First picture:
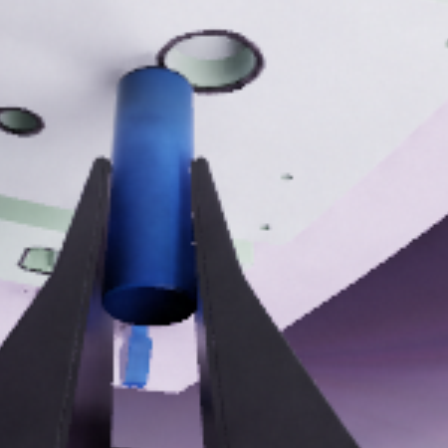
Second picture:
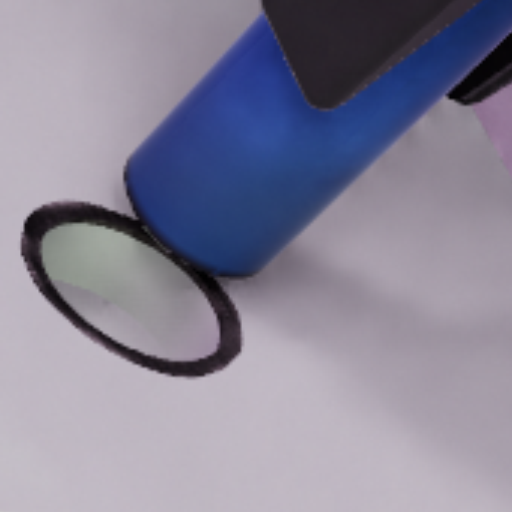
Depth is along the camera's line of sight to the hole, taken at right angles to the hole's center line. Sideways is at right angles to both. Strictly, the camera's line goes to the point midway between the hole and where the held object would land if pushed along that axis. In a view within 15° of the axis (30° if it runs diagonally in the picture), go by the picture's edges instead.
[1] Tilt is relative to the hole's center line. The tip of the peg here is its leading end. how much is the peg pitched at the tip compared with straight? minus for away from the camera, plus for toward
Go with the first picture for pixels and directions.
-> -8°
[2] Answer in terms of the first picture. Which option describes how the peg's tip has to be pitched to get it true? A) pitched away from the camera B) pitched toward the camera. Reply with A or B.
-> B
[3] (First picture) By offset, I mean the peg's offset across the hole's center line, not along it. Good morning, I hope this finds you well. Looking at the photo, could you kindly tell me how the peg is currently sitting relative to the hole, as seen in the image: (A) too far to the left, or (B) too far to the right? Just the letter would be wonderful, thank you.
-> A
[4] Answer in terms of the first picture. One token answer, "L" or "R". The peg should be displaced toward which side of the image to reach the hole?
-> R
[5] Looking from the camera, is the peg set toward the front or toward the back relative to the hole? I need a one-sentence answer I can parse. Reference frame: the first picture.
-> It is set toward the back.
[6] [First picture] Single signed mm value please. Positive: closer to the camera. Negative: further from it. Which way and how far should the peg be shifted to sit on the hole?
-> 6.8
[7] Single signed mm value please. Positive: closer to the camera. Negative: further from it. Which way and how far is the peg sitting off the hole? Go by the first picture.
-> -6.8
